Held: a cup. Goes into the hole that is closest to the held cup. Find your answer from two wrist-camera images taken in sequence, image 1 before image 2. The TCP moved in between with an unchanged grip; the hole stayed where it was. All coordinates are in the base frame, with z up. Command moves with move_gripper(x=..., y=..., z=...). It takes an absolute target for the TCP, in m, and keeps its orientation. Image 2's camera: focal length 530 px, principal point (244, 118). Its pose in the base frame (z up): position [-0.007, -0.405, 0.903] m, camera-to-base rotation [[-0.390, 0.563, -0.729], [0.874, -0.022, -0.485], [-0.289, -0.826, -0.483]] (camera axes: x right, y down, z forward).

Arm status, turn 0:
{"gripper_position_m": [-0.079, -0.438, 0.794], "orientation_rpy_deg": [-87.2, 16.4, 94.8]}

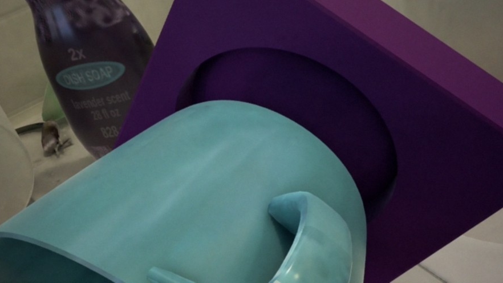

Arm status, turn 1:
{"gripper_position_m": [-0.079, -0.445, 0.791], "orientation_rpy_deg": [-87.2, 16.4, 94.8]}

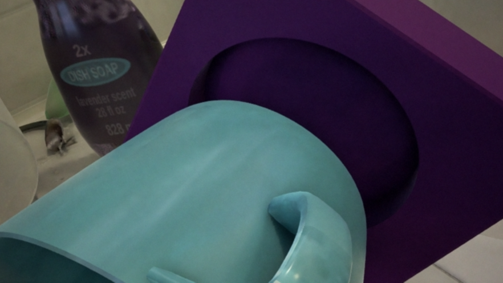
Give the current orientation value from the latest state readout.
[-87.2, 16.4, 94.8]
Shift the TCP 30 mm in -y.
move_gripper(x=-0.079, y=-0.475, z=0.791)
